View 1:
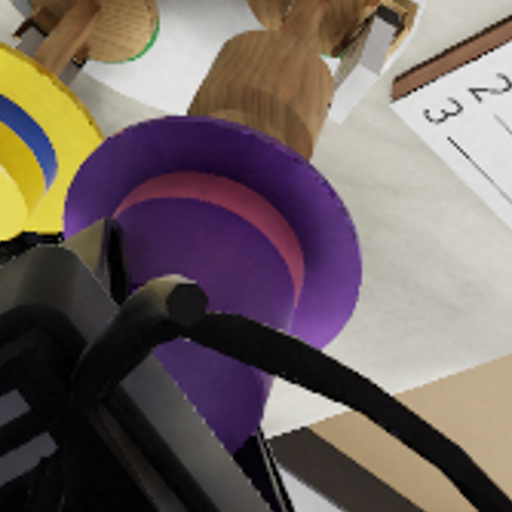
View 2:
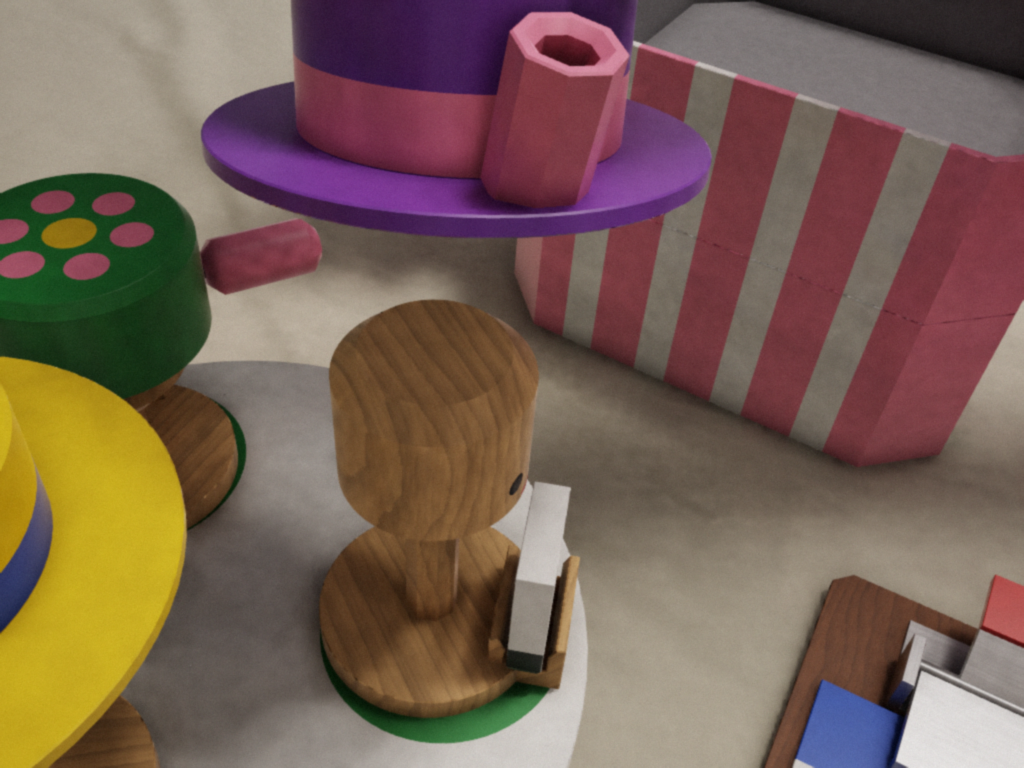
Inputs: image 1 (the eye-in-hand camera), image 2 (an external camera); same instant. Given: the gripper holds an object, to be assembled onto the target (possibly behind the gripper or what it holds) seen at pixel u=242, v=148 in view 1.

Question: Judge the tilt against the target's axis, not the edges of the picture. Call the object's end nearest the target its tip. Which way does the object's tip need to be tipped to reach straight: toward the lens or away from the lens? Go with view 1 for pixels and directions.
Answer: Toward the lens, by 14.5°.
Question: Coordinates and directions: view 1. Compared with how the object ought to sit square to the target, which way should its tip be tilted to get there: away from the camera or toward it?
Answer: Toward it
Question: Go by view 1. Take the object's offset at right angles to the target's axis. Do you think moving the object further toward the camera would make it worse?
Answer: Yes
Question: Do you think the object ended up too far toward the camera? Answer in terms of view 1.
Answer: Yes
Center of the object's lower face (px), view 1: (208, 249)
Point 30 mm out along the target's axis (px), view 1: (206, 225)
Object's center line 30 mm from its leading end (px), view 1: (171, 329)
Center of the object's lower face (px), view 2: (460, 147)
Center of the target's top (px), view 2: (435, 349)
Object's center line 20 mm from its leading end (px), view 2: (464, 10)
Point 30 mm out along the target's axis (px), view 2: (436, 208)
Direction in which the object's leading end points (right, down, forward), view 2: [-0.06, 0.87, 0.49]
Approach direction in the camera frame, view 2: [-0.06, 0.72, 0.69]
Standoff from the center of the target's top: 39 mm
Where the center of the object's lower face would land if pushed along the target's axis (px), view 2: (454, 337)
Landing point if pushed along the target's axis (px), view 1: (256, 145)
